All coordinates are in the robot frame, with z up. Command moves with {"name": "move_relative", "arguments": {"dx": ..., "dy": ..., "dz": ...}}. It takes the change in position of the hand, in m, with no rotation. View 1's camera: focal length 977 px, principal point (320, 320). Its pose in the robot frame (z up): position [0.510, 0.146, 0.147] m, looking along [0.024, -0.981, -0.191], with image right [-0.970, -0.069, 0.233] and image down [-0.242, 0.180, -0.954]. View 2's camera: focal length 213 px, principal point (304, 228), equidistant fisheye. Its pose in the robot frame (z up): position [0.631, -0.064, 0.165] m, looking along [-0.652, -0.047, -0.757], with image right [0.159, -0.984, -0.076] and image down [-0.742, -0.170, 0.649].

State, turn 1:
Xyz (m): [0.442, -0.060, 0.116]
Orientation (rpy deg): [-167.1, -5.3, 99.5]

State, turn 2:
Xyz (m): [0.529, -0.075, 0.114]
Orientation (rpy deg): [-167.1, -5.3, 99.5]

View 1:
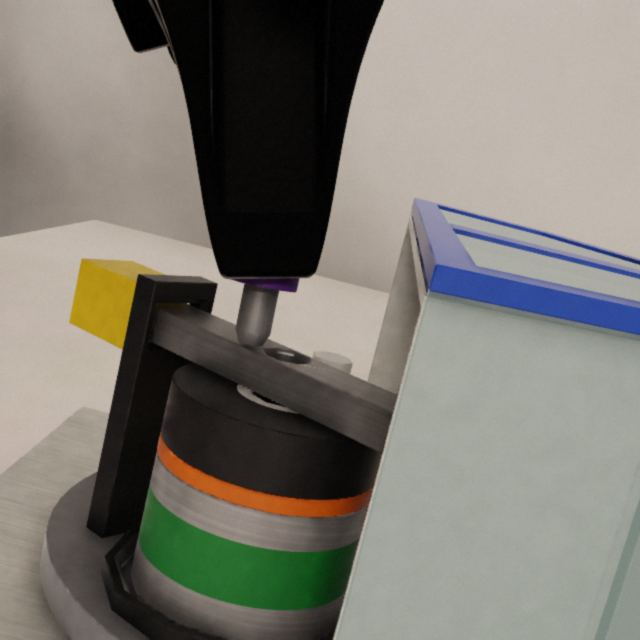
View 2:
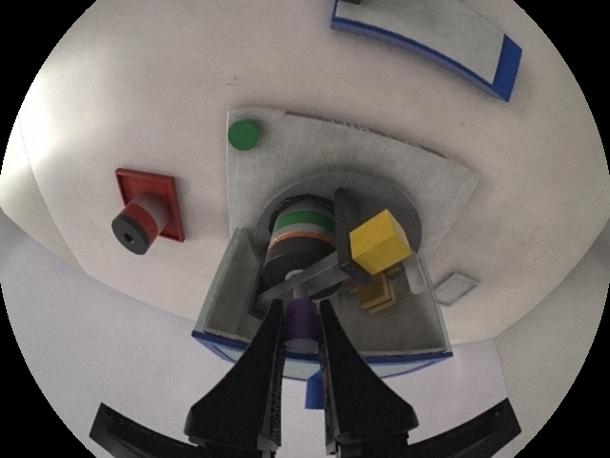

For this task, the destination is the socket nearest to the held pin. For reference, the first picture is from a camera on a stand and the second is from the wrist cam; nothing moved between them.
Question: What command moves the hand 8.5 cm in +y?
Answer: {"name": "move_relative", "arguments": {"dx": 0.000, "dy": 0.085, "dz": 0.000}}

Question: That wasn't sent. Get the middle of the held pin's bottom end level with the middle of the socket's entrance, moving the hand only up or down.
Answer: {"name": "move_relative", "arguments": {"dx": 0.000, "dy": 0.000, "dz": -0.001}}
